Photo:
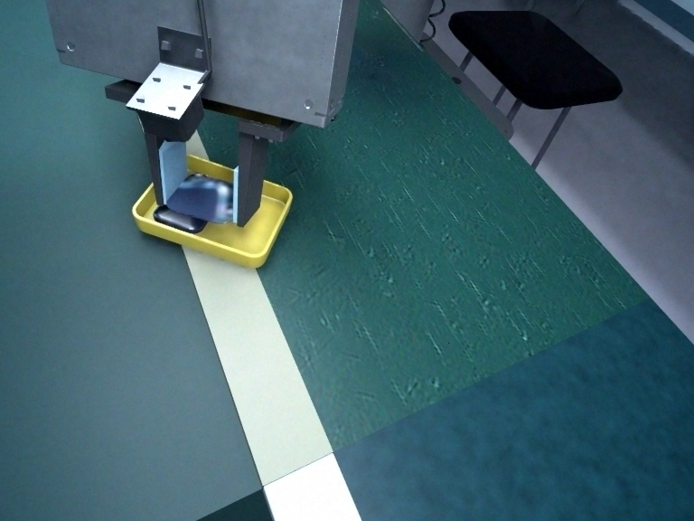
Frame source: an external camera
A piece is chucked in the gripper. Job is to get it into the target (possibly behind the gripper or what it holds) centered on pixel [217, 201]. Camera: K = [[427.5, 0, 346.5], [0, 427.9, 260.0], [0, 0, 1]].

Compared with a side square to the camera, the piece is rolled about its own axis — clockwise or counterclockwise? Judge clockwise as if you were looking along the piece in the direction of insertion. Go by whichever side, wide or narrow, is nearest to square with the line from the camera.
clockwise
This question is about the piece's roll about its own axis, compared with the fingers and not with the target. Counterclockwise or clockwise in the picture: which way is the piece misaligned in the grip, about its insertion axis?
clockwise
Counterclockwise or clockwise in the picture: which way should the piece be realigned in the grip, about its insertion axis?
counterclockwise
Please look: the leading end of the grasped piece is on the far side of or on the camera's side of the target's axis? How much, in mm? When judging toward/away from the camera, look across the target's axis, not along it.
camera's side, 7.3 mm
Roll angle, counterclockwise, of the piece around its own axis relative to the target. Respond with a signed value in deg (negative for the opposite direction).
-2.4
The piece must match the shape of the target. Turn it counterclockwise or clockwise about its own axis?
counterclockwise
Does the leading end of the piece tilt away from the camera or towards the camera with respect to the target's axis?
towards
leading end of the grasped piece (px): (209, 199)
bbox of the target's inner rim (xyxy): [130, 152, 292, 257]
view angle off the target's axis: 42.3°
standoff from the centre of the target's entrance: 10.5 mm
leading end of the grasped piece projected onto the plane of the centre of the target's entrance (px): (209, 209)
